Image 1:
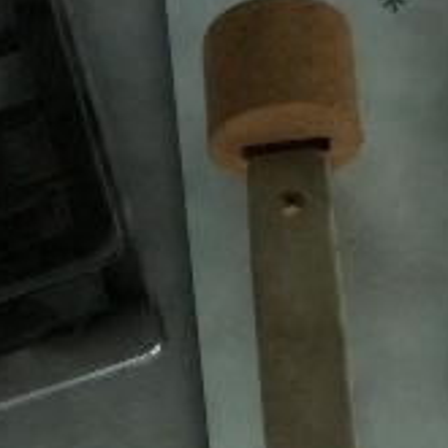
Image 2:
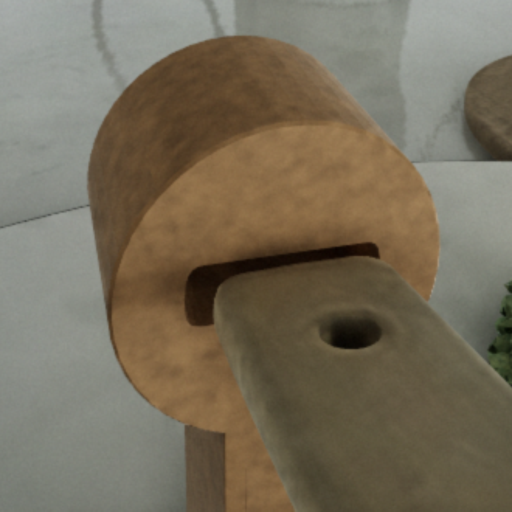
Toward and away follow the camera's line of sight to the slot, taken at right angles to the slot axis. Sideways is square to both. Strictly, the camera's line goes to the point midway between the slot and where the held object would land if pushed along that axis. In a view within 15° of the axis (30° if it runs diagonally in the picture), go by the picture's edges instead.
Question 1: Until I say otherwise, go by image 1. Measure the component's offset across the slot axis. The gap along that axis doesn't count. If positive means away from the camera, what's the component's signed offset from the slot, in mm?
-2.7 mm

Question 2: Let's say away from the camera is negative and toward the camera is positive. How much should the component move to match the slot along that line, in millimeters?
-2.7 mm

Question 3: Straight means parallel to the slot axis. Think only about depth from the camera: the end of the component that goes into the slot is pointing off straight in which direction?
Away from the camera
